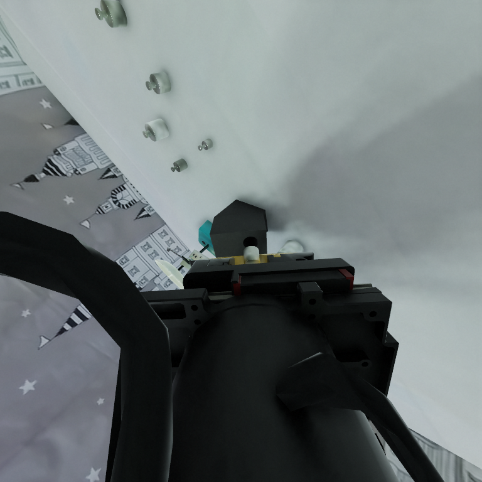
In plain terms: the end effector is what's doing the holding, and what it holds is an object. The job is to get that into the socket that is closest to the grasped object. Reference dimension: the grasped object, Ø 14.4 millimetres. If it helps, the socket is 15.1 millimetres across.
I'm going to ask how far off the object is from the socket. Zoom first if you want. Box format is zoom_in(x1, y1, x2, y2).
zoom_in(200, 200, 300, 300)
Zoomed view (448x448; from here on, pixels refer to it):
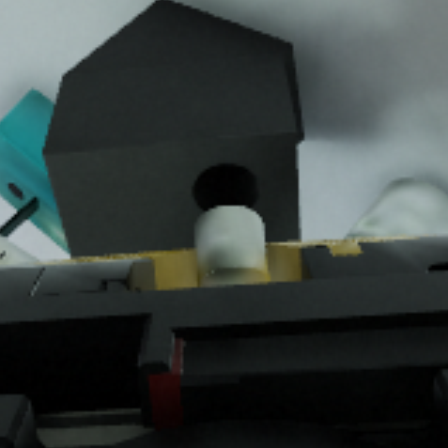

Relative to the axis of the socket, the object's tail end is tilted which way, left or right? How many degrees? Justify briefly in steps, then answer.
Leading end at (228, 224)
10 mm back along its center line: (231, 265)
If it were straight, that would be at (230, 257)
The difference has a component of 1.1 px right
At about 5.02 px/mm, that's 1.1 / 5.02 = 0.2 mm
Its tail end leans asin(0.2 / 10) = 1° that way, so its leading end points left
So: 1° right

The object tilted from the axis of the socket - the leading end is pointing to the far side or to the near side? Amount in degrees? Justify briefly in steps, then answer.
If it were straight, the object would be seen about 40° from end-on
It's seen about 54° from end-on
Its tail end leans 54 - 40 = 14° to the far side, so its leading end points to the near side
So: 14° to the near side
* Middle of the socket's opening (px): (226, 191)
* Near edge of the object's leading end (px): (227, 203)
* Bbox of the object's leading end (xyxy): [194, 203, 262, 244]
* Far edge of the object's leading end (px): (229, 243)
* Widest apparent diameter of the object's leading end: 69 px
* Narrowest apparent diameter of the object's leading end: 40 px
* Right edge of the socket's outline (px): (260, 189)
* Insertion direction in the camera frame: [0.01, -0.60, 0.80]
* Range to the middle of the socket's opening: 17.6 cm
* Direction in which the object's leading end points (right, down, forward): [-0.03, -0.78, 0.63]
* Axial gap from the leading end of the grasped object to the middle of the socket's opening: 13.4 mm
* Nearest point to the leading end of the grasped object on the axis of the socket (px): (228, 230)
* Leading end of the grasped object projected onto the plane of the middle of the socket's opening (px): (226, 185)
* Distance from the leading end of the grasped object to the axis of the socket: 1.6 mm
